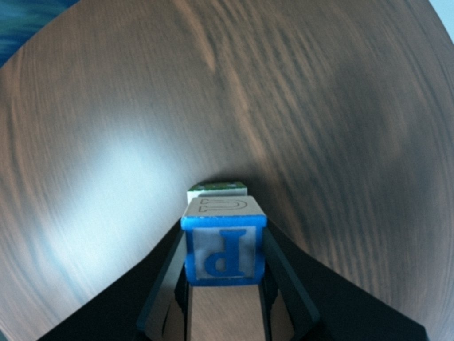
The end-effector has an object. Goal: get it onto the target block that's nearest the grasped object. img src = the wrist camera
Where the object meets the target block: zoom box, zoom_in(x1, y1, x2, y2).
zoom_in(150, 150, 290, 290)
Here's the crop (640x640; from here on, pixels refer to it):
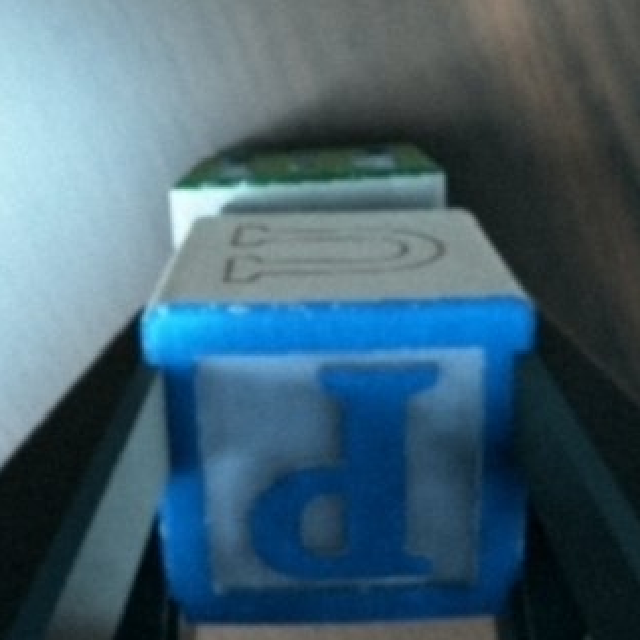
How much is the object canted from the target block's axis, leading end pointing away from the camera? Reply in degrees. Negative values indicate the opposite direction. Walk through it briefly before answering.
If it were straight, the object would be seen about 17° from end-on
It's seen about 21° from end-on
Its rear end leans 21 - 17 = 4° further from the camera, so its leading end points nearer to the camera
=> -4
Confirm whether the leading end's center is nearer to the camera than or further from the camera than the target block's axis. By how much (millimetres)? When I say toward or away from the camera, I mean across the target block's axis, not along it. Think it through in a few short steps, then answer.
Leading end at [333, 346], target block at [315, 311]
Gap along the axis ≈ 2.8 mm
Pushed straight on, it lands at [333, 339]
Its miss has a component of 28.8 px further from the camera
Scale that way ≈ 8.6 px/mm
Offset = 28.8 / 8.6 = 3.3 mm
=> 3.3 mm further
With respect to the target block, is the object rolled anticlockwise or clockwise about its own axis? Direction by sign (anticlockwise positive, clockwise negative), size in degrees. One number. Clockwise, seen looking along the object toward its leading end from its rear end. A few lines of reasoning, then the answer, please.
Across its leading end, its midline runs from [194, 347] to [472, 341]
Matched to the target block, that would run from [195, 353] to [472, 335]
So it's rolled about 3° clockwise
=> -3
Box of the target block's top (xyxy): [168, 164, 455, 445]
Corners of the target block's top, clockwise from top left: [168, 183], [442, 164], [455, 427], [194, 445]
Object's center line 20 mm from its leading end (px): [338, 425]
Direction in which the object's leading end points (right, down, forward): [-0.04, -0.11, 0.99]
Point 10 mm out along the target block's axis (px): [315, 335]
